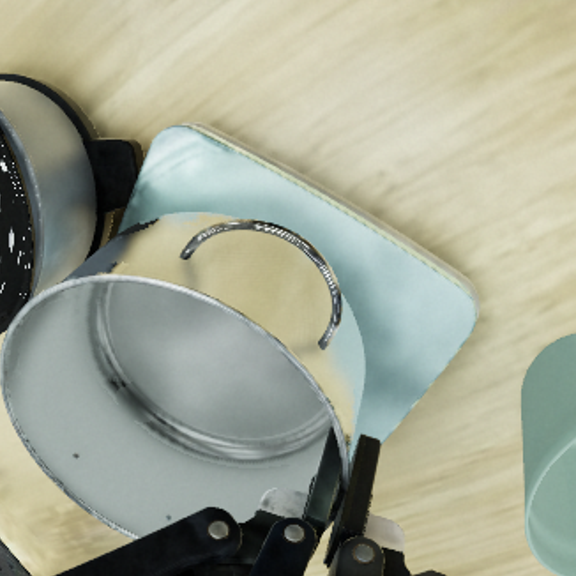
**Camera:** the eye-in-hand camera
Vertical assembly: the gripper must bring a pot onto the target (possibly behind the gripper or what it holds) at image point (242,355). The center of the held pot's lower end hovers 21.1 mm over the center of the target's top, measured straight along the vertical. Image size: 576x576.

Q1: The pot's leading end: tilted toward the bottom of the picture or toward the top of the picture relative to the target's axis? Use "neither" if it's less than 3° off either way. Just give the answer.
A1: up
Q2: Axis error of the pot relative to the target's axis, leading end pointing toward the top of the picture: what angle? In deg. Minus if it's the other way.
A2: 10
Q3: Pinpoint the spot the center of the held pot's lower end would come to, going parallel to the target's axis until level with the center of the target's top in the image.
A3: [235, 325]
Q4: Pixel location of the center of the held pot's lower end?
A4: [218, 345]
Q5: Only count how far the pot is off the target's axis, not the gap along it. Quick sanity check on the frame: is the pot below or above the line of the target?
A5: Above
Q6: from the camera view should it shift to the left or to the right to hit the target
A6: to the right
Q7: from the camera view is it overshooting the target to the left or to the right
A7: to the left
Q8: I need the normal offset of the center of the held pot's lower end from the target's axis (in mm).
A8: 13.8
